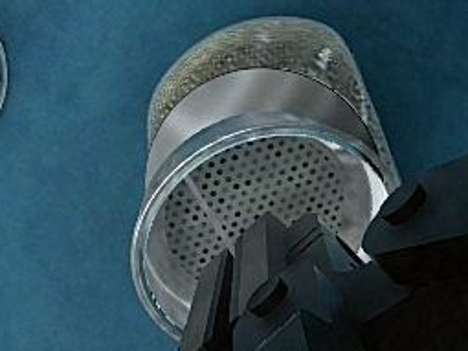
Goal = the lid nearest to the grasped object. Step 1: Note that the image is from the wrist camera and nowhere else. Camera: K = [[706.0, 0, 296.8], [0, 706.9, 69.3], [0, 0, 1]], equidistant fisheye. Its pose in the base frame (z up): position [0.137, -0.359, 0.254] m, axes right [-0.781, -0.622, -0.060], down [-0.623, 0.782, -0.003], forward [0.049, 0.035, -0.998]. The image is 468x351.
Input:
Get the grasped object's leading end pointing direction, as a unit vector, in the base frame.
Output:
[0.46, -0.04, -0.89]

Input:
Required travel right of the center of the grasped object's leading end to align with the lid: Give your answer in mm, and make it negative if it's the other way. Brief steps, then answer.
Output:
Leading end at [256, 216], lid at [261, 188]
Gap along the axis ≈ 46.3 mm
Pushed straight on, it lands at [277, 180]
Its miss has a component of 15.6 px right
Scale that way ≈ 3.82 px/mm
Offset = 15.6 / 3.82 = 4.1 mm
=> -4.1

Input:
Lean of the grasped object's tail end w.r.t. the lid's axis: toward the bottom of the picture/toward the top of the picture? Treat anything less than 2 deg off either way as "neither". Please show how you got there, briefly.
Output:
Leading end at [256, 216]
10 mm back along its center line: [269, 242]
If it were straight, that would be at [250, 227]
The difference has a component of 16.7 px toward the bottom of the picture
At about 5.3 px/mm, that's 16.7 / 5.3 = 3.2 mm
Its tail end leans asin(3.2 / 10) = 19° that way, so its leading end points toward the top of the picture
=> Down

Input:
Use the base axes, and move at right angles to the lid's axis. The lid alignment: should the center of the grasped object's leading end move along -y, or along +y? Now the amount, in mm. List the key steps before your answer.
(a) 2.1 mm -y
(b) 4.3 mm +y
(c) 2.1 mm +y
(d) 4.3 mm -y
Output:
Move right ≈ -4.1 mm, along [-0.78, -0.62, 0.00]
Move toward the bottom of the picture ≈ 2.3 mm, along [-0.62, 0.78, 0.00]
y: -4.1 × -0.62 + 2.3 × 0.78 = 4.3 mm
=> b

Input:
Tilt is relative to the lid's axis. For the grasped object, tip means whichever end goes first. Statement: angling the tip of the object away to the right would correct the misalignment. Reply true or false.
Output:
true

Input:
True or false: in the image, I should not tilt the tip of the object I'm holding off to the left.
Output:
True

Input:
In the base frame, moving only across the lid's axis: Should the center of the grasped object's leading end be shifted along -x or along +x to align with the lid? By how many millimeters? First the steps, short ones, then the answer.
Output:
Move right ≈ -4.1 mm, along [-0.78, -0.62, 0.00]
Move toward the bottom of the picture ≈ 2.3 mm, along [-0.62, 0.78, 0.00]
x: -4.1 × -0.78 + 2.3 × -0.62 = 1.8 mm
=> +x, 1.8 mm

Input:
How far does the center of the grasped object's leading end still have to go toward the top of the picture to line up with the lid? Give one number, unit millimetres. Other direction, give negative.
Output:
-2.3

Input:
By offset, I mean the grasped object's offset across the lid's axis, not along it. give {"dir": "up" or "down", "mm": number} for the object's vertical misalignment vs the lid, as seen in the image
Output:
{"dir": "up", "mm": 2.3}
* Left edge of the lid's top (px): [143, 185]
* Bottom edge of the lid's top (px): [262, 304]
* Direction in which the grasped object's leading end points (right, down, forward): [-0.28, -0.31, 0.91]
